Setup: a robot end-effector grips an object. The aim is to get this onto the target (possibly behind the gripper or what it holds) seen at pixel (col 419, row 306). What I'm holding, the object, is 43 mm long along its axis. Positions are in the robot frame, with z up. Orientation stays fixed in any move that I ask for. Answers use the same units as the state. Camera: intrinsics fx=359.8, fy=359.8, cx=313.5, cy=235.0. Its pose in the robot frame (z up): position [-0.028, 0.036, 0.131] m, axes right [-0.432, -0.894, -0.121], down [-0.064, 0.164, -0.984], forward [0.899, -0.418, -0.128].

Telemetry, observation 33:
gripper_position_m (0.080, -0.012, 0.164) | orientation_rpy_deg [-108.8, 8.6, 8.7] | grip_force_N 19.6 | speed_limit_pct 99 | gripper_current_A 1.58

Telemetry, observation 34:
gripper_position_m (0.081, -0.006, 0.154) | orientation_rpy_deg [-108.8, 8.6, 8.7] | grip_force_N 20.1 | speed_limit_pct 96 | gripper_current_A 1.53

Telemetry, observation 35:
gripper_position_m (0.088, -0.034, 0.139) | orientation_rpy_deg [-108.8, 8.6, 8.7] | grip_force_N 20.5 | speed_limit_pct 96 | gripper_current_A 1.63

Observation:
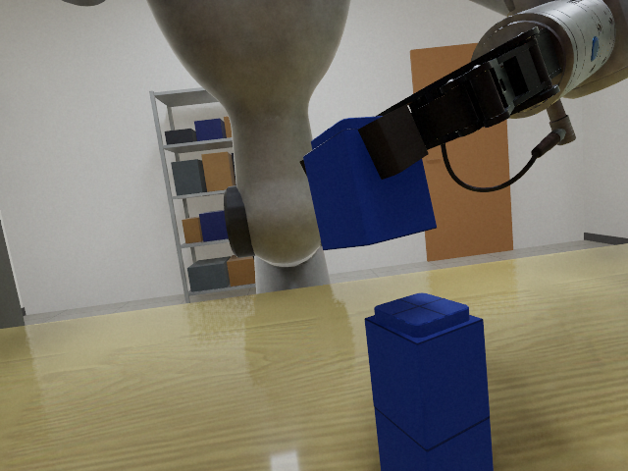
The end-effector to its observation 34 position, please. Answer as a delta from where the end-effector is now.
(-0.007, 0.028, 0.015)
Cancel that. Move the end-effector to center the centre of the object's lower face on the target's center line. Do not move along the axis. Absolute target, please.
(0.080, -0.044, 0.139)
